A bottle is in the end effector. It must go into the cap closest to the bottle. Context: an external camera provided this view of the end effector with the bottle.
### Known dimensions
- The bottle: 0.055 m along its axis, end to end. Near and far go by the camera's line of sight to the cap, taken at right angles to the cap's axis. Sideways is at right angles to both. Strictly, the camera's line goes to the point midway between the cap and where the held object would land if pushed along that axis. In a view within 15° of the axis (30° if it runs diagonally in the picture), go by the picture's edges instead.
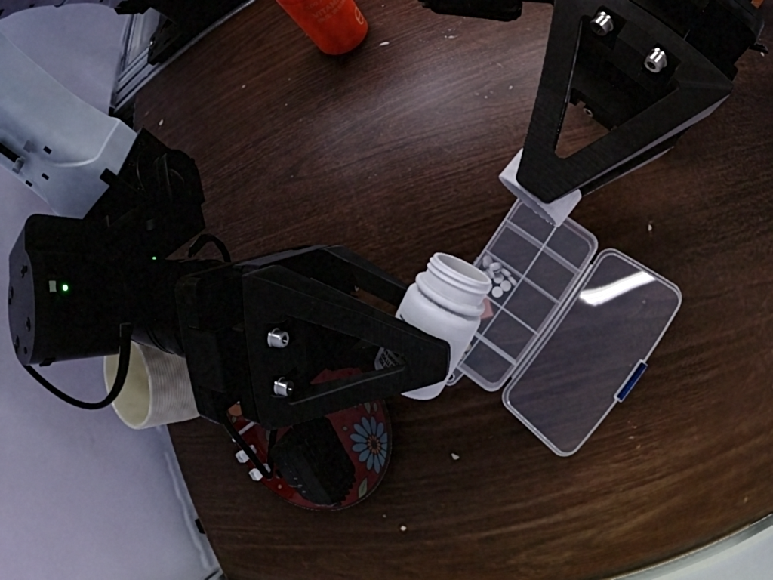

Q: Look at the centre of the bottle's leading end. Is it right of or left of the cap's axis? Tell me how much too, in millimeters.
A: Left, 3.2 mm
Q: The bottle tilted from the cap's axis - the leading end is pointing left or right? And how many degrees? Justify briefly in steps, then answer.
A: Leading end at (463, 267)
20 mm back along its center line: (441, 310)
If it were straight, that would be at (431, 305)
The difference has a component of 11.4 px right
At about 2.47 px/mm, that's 11.4 / 2.47 = 4.6 mm
Its tail end leans asin(4.6 / 20) = 13° that way, so its leading end points left
Answer: Left, 13°
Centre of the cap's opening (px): (528, 201)
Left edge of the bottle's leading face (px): (434, 252)
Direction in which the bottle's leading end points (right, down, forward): [0.38, -0.86, -0.35]
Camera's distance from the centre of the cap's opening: 14.5 cm
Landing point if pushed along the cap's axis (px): (522, 196)
